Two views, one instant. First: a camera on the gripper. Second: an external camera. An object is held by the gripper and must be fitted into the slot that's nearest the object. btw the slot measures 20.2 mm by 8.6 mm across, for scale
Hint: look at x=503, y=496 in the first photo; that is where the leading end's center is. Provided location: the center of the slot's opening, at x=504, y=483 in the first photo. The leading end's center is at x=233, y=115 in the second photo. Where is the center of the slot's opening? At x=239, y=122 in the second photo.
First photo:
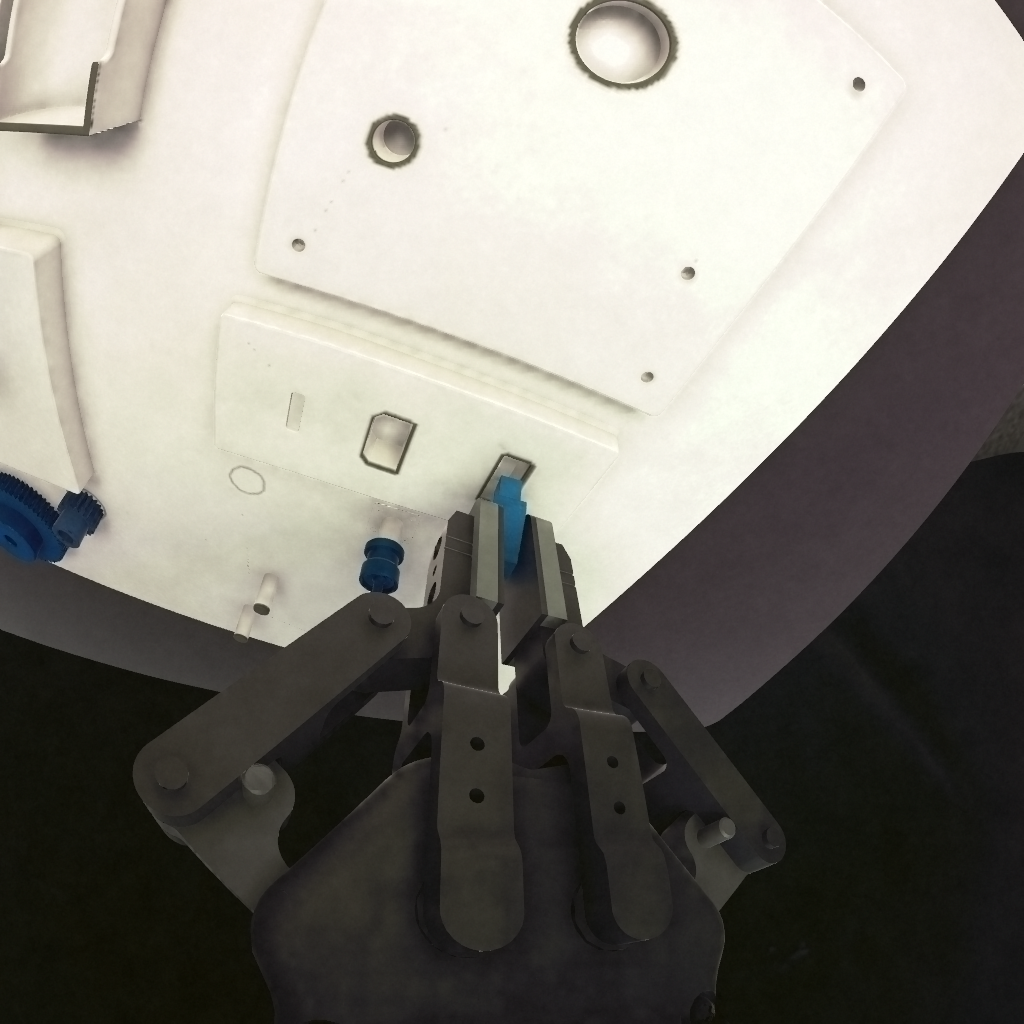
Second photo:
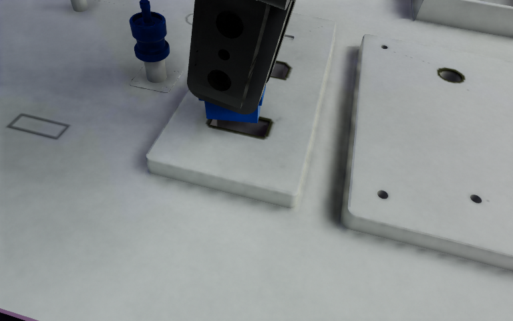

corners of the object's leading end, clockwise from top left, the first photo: x=501, y=474, x=522, y=480, x=505, y=516, x=485, y=511
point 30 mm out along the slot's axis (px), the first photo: x=500, y=564
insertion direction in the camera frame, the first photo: [0.03, -0.75, 0.66]
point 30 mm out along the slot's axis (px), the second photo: x=243, y=46
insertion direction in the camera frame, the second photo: [-0.07, 0.66, 0.75]
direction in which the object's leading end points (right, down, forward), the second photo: [-0.02, 0.69, 0.72]
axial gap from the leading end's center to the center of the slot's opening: 3.5 mm
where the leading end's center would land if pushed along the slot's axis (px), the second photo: x=233, y=122
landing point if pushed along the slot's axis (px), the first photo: x=503, y=488

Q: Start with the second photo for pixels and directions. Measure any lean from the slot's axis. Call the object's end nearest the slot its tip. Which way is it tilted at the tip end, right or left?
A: right

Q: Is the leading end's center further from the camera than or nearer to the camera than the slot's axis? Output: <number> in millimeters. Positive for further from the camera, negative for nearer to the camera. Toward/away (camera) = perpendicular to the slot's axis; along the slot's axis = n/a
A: -0.2

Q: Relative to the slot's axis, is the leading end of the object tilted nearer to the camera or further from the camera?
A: nearer

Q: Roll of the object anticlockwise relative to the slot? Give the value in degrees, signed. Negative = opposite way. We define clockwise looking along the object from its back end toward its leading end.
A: 7.1

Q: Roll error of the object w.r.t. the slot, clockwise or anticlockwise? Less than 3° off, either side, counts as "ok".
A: anticlockwise

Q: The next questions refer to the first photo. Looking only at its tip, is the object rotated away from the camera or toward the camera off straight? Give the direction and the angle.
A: Toward the camera, 2.6°

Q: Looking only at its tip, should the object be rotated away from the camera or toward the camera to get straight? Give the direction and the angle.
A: Away from the camera, 2.6°

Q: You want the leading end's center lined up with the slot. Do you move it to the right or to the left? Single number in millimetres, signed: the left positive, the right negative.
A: 0.0
